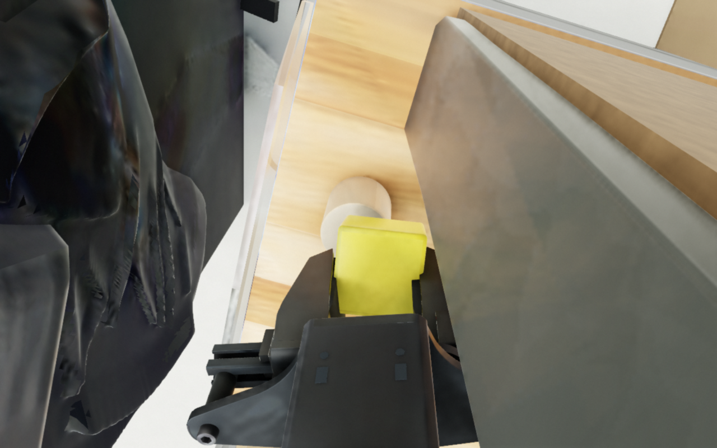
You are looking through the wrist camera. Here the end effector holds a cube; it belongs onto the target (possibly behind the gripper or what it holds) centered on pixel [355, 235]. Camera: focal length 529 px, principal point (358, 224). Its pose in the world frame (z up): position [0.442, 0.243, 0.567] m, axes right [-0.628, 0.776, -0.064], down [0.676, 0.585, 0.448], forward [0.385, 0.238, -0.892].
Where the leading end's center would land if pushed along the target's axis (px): (382, 237)

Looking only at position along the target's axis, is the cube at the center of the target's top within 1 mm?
No
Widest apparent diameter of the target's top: 71 px
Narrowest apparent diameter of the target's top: 62 px
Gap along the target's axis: 15.6 mm

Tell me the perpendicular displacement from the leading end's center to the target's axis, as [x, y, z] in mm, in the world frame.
[6.5, -8.8, 0.0]

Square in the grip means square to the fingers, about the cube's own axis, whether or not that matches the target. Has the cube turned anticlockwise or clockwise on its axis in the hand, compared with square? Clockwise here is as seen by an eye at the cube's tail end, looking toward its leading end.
Clockwise

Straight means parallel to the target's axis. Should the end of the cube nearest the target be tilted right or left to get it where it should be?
left

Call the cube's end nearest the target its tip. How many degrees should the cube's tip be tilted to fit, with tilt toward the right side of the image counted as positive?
-2°
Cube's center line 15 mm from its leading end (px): (379, 266)
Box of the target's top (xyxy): [320, 203, 390, 265]

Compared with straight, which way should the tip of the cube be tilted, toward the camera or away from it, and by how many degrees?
Toward the camera, 18°

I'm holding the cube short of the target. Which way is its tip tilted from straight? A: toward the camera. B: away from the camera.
B
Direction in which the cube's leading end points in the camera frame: [0.08, -0.15, 0.98]

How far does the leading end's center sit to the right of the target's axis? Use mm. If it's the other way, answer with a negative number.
11.0
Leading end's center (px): (381, 256)

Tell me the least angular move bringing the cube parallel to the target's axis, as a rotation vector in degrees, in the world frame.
[-12, 13, 0]
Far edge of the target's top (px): (352, 265)

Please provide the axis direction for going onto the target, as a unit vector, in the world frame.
[0.00, 0.00, -1.00]

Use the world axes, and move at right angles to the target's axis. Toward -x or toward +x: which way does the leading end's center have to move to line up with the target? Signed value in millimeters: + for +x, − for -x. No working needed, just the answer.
6.5
